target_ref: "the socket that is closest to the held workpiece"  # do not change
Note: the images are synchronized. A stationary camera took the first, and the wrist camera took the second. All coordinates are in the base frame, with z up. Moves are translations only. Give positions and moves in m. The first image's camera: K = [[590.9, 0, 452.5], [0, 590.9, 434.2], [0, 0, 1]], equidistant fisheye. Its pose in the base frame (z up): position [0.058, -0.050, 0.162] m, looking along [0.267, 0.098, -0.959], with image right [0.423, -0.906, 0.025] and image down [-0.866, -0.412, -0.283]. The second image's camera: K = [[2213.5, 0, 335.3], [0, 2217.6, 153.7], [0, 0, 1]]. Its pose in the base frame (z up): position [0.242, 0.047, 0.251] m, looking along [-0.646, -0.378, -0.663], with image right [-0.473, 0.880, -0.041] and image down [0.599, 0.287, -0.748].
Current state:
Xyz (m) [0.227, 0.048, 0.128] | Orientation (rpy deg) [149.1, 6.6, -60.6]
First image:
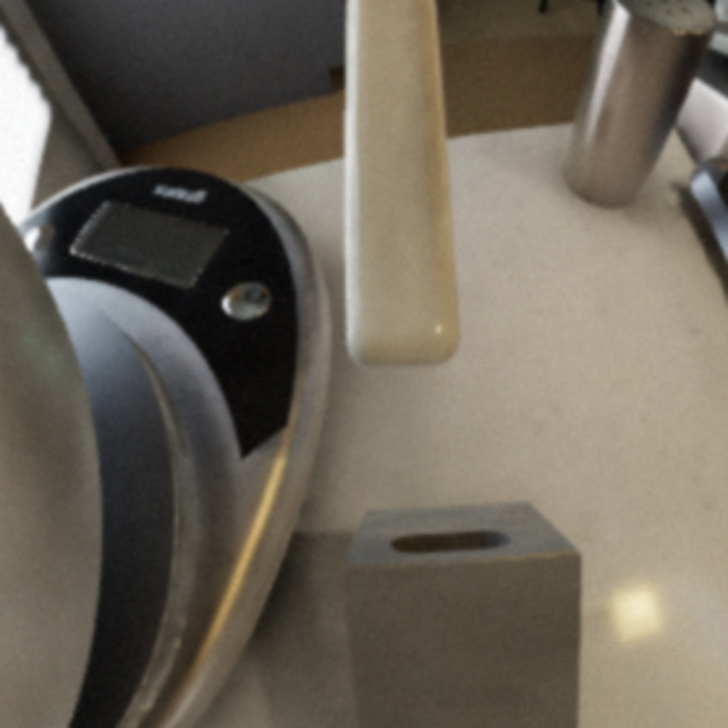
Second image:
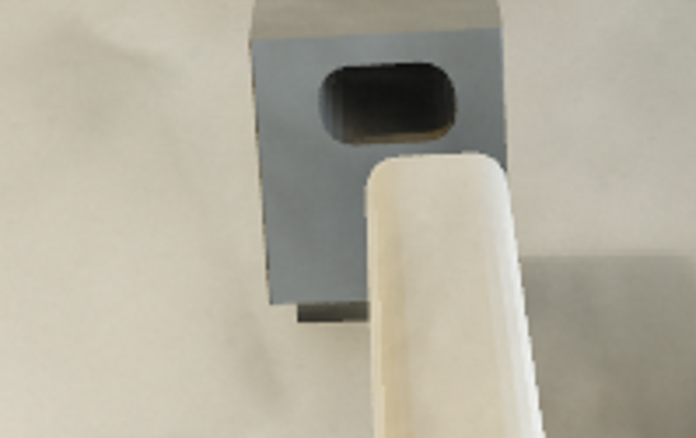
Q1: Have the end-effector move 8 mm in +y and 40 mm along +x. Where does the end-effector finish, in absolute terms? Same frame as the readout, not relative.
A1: [0.267, 0.056, 0.128]
